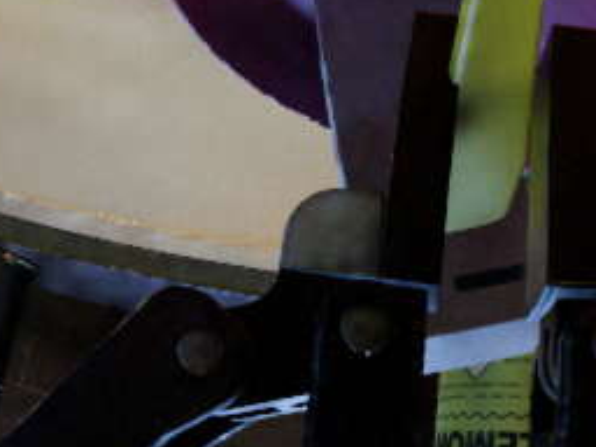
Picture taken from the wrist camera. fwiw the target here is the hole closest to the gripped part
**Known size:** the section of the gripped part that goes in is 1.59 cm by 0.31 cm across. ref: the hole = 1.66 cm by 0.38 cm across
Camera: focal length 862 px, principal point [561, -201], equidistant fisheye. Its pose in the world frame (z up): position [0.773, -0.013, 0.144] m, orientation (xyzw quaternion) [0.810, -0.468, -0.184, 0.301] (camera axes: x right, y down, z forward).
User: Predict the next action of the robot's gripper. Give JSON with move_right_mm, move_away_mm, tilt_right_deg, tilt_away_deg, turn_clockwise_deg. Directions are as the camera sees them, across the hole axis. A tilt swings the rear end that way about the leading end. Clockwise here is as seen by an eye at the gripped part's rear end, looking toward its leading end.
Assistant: {"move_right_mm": 7.8, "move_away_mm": -1.7, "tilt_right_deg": 1, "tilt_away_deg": 1, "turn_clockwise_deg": 2}
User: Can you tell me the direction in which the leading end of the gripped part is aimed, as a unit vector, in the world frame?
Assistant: [-0.93, -0.36, -0.02]
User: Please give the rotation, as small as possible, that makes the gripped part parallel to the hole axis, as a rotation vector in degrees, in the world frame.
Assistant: [0, 1, -1]
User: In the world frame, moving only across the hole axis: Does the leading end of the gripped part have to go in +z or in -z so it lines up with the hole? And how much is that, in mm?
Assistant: +z, 3 mm
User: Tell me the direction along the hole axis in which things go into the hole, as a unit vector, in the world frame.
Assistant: [-0.94, -0.34, 0.00]
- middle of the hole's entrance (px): [492, 277]
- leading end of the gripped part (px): [468, 222]
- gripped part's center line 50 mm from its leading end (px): [488, 109]
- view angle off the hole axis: 17°
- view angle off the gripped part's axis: 19°
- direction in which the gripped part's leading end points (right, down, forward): [-0.15, 0.73, 0.67]
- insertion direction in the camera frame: [-0.17, 0.74, 0.65]
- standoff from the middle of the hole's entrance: 25 mm
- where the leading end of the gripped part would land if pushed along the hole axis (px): [459, 260]
